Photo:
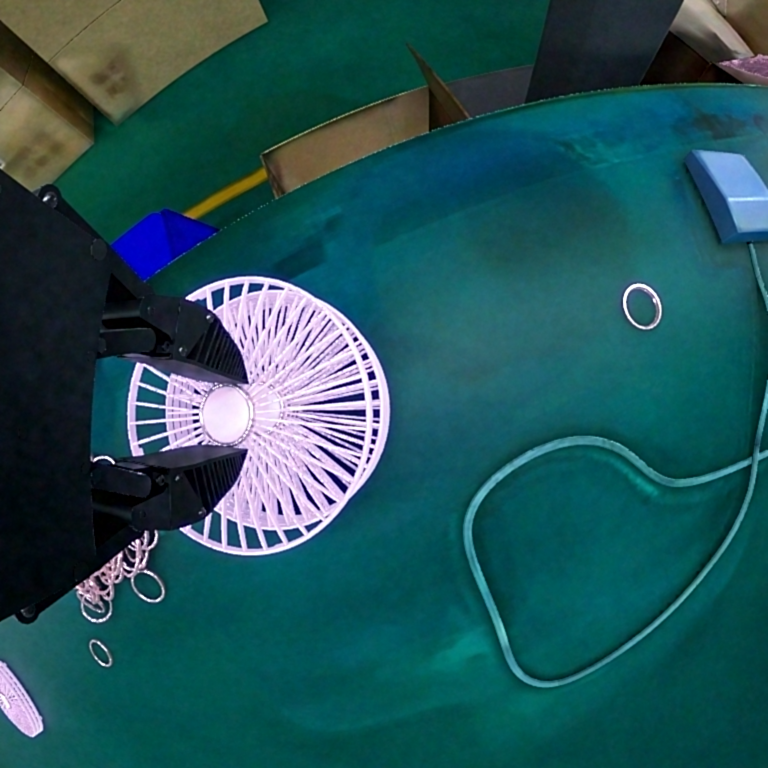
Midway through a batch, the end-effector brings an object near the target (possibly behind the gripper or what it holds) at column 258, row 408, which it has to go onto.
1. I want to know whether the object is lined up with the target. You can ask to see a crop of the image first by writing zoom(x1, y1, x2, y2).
zoom(90, 220, 470, 600)
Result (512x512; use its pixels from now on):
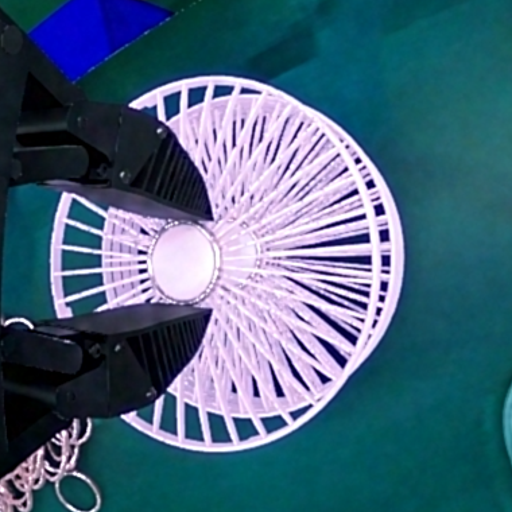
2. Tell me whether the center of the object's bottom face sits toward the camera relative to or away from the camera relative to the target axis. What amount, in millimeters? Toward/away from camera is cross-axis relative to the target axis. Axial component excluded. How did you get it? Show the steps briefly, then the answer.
Leading end at (197,263), target at (226,254)
Gap along the axis ≈ 22.9 mm
Pushed straight on, it lands at (222,263)
Its miss has a component of 3.7 px away from the camera
Scale that way ≈ 2.14 px/mm
Offset = 3.7 / 2.14 = 1.7 mm
So: 1.7 mm away
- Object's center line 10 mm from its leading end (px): (184,262)
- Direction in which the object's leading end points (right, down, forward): [0.12, 0.09, 0.99]
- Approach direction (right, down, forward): [0.11, 0.08, 0.99]
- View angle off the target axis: 25°
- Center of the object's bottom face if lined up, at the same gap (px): (201,253)
